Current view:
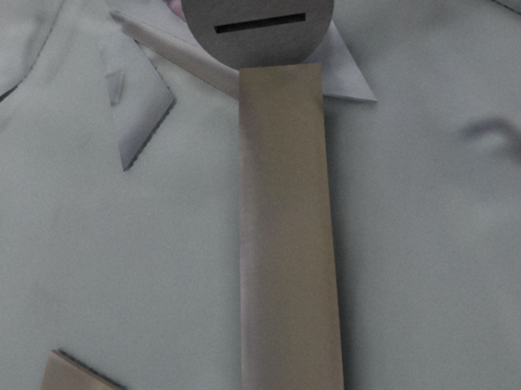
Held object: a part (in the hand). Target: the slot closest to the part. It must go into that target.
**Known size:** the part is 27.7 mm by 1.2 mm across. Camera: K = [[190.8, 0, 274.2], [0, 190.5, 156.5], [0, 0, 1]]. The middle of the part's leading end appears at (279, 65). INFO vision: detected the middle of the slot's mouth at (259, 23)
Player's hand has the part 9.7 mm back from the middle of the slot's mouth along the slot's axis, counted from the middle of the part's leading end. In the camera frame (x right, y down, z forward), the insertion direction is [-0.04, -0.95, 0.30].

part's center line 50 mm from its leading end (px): (286, 219)
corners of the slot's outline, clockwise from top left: (213, 26), (305, 12), (305, 20), (216, 33)
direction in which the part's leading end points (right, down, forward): [-0.04, -0.98, 0.17]
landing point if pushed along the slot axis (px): (278, 43)

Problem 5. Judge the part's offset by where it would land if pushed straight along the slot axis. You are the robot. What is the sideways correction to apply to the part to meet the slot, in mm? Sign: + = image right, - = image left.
-6.1 mm

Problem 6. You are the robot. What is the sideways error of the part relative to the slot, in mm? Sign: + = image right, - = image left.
+6.1 mm

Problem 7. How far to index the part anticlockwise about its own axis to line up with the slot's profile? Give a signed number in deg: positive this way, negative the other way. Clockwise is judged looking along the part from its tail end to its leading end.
0

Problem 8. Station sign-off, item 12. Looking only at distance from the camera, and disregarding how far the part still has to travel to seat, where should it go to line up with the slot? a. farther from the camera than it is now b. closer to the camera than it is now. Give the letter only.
b

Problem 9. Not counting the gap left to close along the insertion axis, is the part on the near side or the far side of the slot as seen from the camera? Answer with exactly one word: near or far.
far

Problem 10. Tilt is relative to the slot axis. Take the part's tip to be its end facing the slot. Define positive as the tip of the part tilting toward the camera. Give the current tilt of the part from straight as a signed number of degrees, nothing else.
7

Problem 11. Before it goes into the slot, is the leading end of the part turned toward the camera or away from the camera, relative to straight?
toward
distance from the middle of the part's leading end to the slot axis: 9.5 mm
